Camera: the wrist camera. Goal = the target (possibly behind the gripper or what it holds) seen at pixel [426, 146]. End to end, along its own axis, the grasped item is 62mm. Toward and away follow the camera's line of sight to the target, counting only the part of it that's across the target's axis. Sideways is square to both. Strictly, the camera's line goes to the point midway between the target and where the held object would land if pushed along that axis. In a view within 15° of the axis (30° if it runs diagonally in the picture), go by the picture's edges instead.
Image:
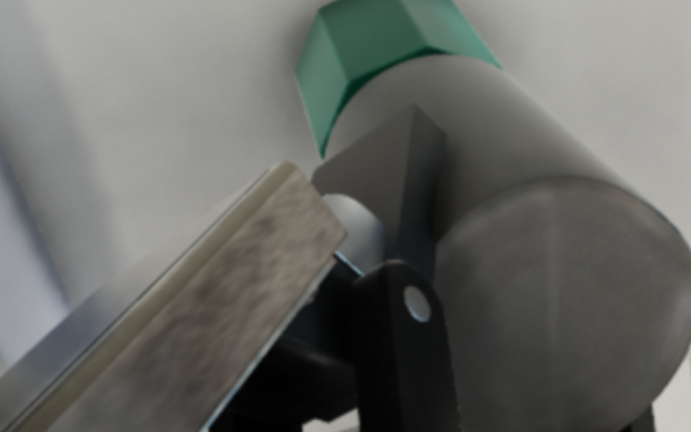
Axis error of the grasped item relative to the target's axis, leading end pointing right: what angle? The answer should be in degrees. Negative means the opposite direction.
-3
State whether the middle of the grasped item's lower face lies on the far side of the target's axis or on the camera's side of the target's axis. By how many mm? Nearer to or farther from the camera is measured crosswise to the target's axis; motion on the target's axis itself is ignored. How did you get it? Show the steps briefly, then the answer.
Leading end at (435, 163), target at (426, 146)
Gap along the axis ≈ 2.8 mm
Pushed straight on, it lands at (432, 157)
Its miss has a component of 11.9 px away from the camera
Scale that way ≈ 4.61 px/mm
Offset = 11.9 / 4.61 = 2.6 mm
Answer: 2.6 mm to the far side
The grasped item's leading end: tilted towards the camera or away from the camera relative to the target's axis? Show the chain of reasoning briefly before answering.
Leading end at (435, 163)
50 mm back along its center line: (520, 288)
If it were straight, that would be at (514, 319)
The difference has a component of 24.1 px towards the camera
At about 5.43 px/mm, that's 24.1 / 5.43 = 4.4 mm
Its back end leans asin(4.4 / 50) = 5° that way, so its leading end points away from the camera
Answer: Away
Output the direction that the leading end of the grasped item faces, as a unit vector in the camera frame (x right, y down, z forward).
[-0.19, -0.35, 0.92]
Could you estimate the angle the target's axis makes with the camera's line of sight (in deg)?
30
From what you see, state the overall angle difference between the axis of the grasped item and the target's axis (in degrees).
6
